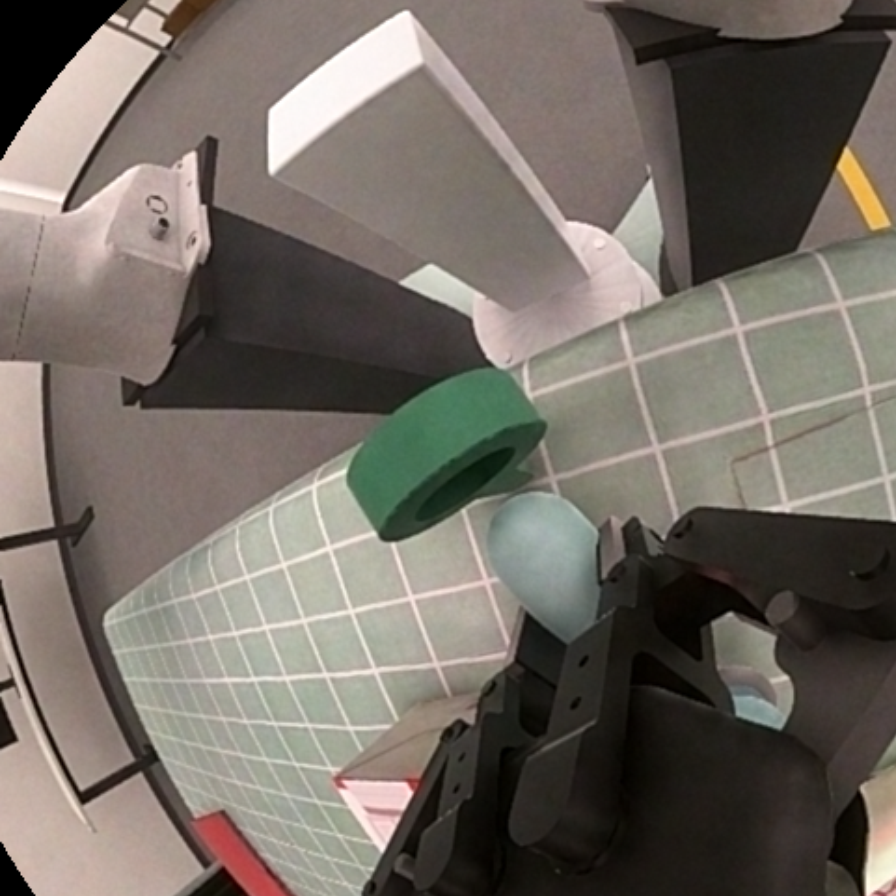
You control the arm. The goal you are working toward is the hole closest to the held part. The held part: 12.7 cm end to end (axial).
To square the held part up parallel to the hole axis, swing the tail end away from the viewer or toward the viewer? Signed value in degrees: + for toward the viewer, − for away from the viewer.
-4.4
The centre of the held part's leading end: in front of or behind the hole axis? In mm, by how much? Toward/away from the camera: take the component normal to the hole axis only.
Can't tell exactly from this view: probably between 2.0 mm behind and 14.0 mm behind. A closer look or another angle would help.
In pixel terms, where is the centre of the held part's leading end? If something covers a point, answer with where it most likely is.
(503, 505)
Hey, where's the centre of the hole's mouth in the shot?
(465, 485)
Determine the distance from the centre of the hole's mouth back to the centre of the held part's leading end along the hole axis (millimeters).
11.0 mm
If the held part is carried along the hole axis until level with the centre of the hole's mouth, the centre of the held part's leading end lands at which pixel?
(482, 476)
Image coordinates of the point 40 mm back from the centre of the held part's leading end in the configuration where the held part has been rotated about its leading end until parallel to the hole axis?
(581, 611)
